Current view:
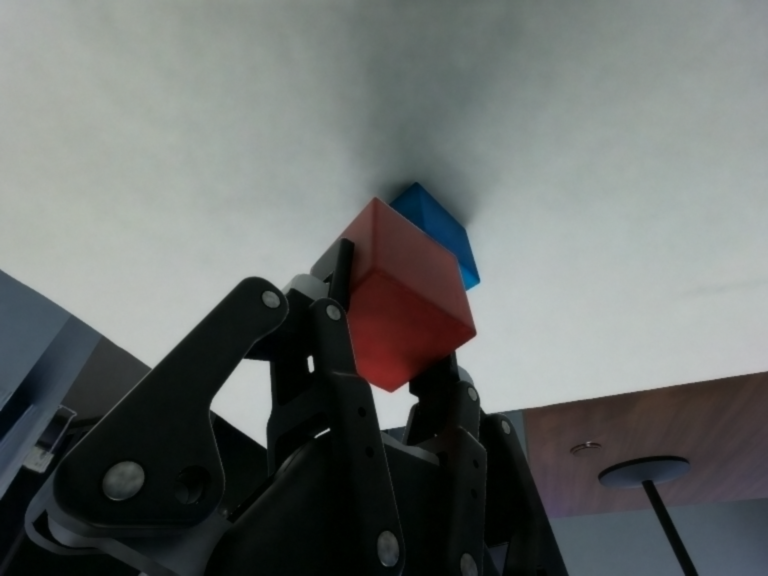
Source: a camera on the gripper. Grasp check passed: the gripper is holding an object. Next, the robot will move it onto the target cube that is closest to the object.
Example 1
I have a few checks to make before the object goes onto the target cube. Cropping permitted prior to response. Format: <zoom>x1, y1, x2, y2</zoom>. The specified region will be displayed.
<zoom>210, 0, 610, 400</zoom>
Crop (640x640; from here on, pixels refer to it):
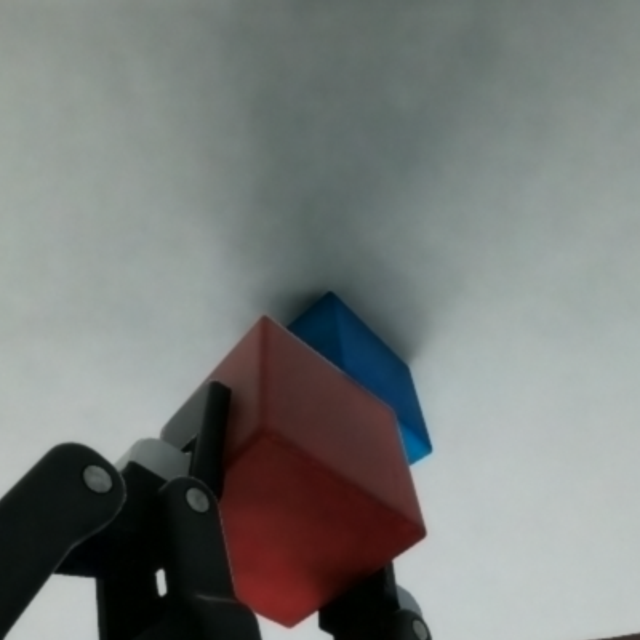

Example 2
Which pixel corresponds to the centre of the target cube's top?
(334, 453)

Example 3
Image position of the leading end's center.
(276, 419)

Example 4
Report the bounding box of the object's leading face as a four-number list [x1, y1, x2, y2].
[159, 310, 396, 502]

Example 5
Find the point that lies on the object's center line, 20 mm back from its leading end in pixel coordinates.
(277, 464)

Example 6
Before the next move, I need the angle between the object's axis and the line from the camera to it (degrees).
37°

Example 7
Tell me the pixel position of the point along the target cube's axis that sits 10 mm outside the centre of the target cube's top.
(337, 474)

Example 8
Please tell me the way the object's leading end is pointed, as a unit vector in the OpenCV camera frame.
[-0.01, -0.66, 0.75]

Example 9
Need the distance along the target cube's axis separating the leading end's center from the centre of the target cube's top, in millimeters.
14 mm

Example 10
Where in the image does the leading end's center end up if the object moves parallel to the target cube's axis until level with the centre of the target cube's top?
(275, 389)

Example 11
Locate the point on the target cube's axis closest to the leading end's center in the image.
(338, 483)

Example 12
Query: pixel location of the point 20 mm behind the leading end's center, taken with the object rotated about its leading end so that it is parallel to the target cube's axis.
(278, 468)

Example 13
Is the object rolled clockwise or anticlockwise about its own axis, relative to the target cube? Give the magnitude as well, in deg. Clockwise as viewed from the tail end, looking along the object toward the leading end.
anticlockwise, 6°

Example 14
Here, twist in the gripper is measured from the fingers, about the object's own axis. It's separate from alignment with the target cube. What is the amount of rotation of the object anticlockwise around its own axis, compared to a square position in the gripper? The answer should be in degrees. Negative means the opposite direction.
2

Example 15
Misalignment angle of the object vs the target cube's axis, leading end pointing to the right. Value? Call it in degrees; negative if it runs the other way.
0

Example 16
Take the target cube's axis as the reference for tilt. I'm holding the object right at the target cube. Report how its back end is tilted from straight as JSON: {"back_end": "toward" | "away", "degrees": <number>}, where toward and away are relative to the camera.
{"back_end": "toward", "degrees": 5}

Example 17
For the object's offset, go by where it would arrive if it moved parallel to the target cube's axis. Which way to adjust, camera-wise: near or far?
Far.

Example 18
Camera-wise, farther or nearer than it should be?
Nearer

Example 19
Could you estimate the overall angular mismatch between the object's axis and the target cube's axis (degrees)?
5°
